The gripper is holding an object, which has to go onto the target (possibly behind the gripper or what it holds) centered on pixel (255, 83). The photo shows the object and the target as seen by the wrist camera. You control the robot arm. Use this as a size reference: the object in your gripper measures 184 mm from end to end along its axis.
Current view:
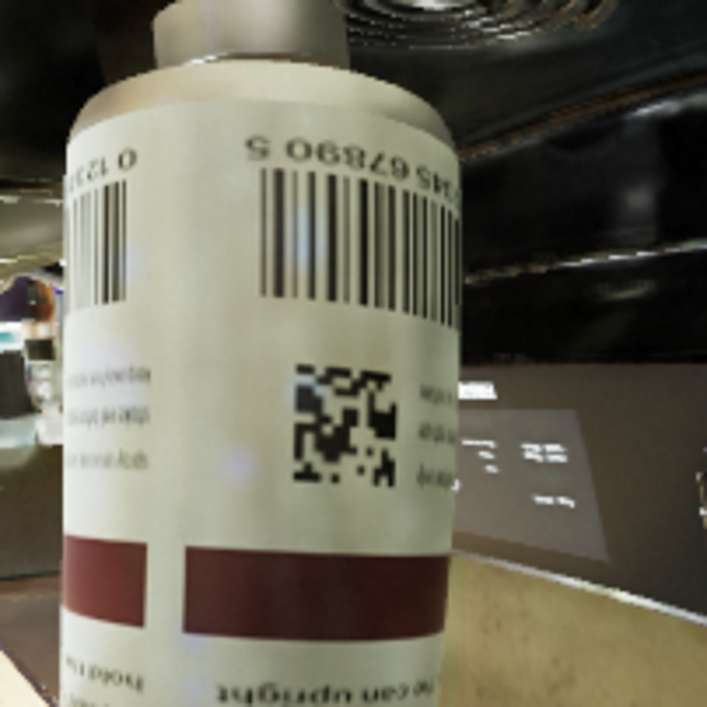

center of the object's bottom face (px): [262, 122]
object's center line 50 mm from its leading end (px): [259, 472]
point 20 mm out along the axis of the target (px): [268, 219]
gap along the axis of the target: 5.4 mm
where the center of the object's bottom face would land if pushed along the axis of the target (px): [258, 86]
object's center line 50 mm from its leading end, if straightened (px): [287, 472]
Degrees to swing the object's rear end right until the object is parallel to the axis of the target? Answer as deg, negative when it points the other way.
4
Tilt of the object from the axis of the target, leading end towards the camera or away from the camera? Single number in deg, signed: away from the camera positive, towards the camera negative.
3
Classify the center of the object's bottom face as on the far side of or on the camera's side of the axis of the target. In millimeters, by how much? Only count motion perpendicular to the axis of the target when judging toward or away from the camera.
far side, 1.8 mm
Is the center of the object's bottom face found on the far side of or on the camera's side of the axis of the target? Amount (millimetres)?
far side, 1.8 mm
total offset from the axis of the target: 1.9 mm
